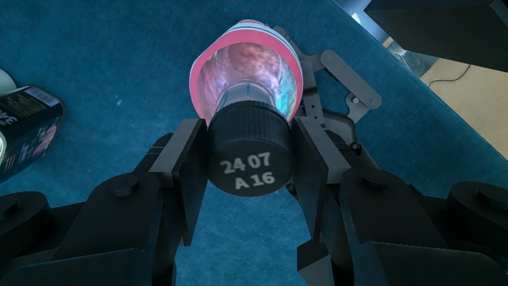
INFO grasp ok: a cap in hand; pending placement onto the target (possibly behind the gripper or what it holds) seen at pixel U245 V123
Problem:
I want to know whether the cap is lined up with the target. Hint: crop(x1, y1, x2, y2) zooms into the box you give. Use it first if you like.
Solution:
crop(190, 70, 330, 210)
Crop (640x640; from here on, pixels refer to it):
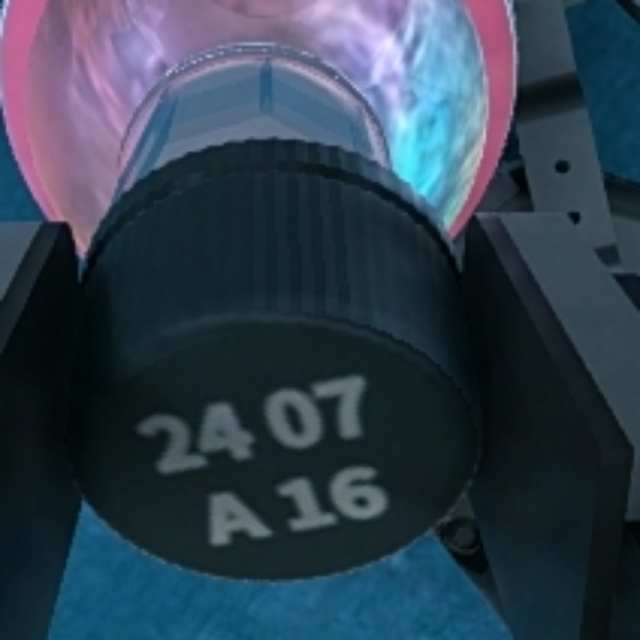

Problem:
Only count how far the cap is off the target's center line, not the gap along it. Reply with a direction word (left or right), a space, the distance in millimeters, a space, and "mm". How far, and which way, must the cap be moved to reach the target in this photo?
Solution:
left 1.6 mm

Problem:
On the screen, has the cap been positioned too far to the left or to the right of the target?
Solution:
It has been positioned too far to the right.

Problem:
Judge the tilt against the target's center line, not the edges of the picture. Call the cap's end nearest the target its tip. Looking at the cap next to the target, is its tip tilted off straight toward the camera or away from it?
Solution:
Its tip is tilted off toward the camera.

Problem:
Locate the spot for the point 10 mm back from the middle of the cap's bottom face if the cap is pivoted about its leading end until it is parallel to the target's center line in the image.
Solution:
(272, 350)

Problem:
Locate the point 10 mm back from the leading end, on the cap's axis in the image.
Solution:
(273, 381)

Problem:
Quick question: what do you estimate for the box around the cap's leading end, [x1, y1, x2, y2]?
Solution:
[83, 135, 458, 423]

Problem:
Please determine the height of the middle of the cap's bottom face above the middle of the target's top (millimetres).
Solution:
5.6

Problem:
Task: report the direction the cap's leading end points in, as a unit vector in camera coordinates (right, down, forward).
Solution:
[-0.03, -0.68, 0.73]

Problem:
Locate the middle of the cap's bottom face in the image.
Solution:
(271, 295)

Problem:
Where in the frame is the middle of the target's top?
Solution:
(252, 246)

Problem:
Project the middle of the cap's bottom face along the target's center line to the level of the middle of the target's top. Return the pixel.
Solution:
(271, 268)

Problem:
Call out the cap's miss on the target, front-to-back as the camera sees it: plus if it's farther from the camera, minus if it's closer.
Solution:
+2.0 mm
